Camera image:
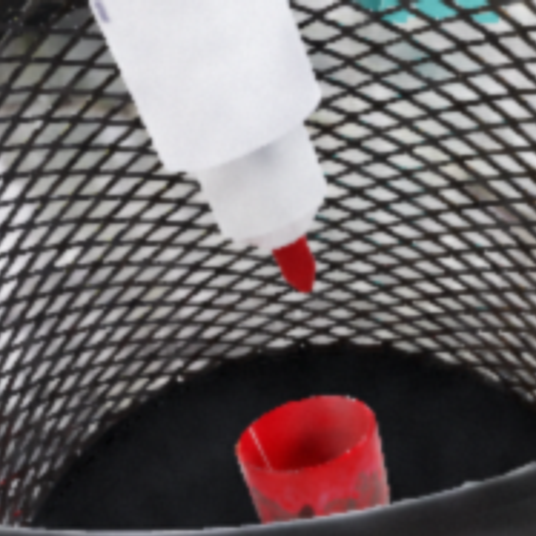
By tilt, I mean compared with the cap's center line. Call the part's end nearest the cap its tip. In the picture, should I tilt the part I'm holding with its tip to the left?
Yes

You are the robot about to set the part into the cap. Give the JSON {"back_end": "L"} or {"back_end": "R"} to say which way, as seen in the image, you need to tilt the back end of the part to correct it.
{"back_end": "R"}

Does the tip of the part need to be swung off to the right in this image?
No.

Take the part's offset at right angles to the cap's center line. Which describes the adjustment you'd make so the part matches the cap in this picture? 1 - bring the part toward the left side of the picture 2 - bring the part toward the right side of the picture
1

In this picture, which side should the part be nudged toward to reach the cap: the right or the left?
It should be nudged toward the left.

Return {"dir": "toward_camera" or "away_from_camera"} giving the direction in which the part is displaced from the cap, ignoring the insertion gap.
{"dir": "toward_camera"}

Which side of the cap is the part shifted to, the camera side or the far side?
The camera side, 3.8 mm.
